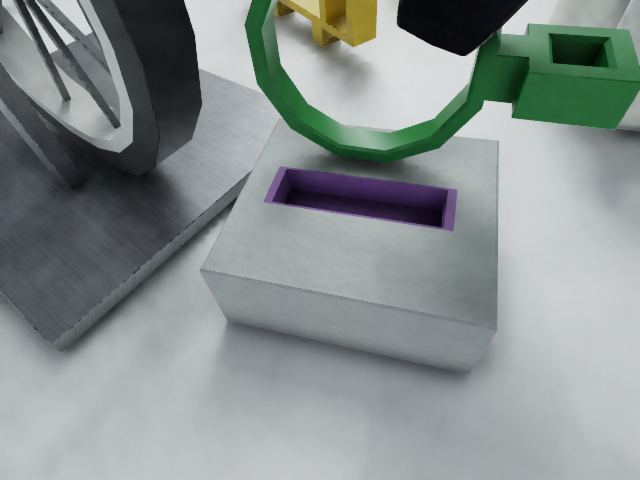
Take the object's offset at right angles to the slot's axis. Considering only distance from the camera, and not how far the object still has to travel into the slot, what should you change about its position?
Move it closer to the camera

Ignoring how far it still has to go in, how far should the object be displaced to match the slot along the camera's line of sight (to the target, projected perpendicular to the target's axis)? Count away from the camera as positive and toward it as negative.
-21.3 mm

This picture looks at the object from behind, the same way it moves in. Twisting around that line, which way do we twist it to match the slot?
Counterclockwise.

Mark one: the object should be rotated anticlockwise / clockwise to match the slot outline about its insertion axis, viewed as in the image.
anticlockwise

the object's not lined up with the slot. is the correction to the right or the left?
to the left

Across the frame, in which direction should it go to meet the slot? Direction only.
left

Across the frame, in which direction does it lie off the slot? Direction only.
right
